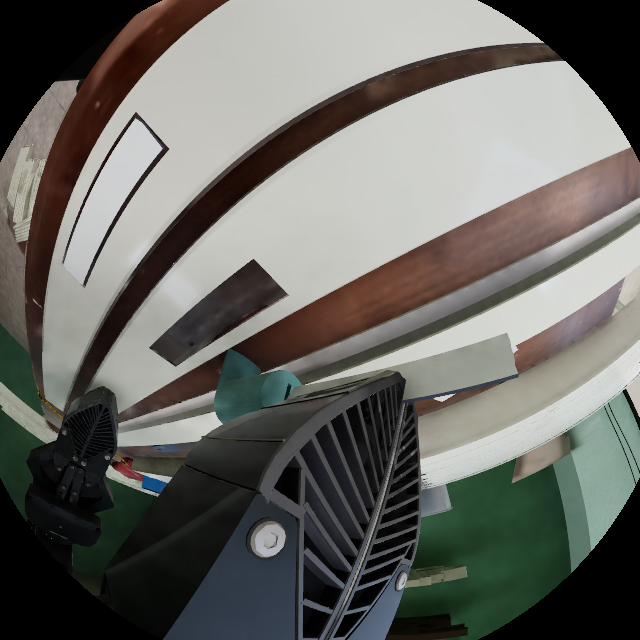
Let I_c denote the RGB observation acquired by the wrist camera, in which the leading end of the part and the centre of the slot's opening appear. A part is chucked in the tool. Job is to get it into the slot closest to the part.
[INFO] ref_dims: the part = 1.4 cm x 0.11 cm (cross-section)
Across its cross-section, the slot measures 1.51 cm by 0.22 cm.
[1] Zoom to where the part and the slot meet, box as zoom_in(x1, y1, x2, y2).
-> zoom_in(230, 350, 330, 450)
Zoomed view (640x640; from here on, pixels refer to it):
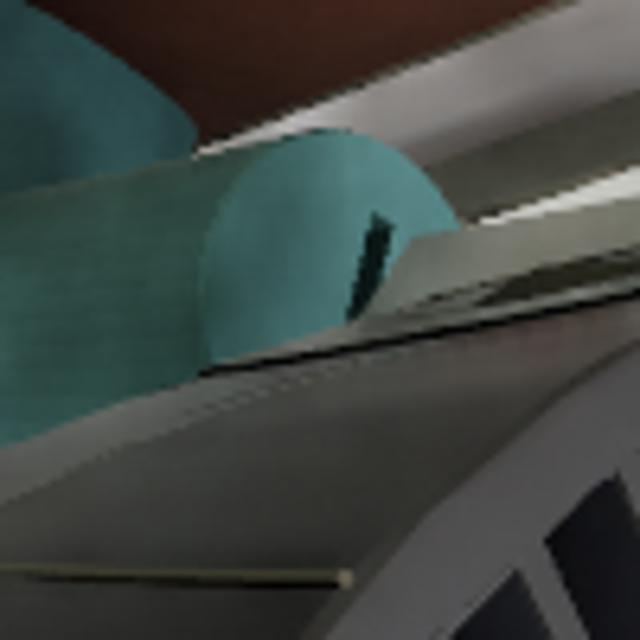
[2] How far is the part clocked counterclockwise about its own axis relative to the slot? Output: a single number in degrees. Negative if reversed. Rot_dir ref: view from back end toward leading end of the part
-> -21
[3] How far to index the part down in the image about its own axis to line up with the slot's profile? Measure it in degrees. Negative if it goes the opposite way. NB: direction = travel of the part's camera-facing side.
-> 21
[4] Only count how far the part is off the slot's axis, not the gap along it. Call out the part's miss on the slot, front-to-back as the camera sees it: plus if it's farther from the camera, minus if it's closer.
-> -5.0 mm
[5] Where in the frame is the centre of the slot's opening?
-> (358, 323)
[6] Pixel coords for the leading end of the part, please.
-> (360, 325)
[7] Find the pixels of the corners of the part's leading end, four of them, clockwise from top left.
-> (412, 237), (422, 249), (304, 418), (292, 406)
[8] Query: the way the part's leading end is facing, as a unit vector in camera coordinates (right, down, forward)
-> [-0.72, 0.31, 0.63]
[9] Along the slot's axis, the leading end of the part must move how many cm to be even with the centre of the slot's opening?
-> 0.51 cm
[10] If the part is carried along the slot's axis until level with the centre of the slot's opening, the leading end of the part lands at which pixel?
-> (301, 331)
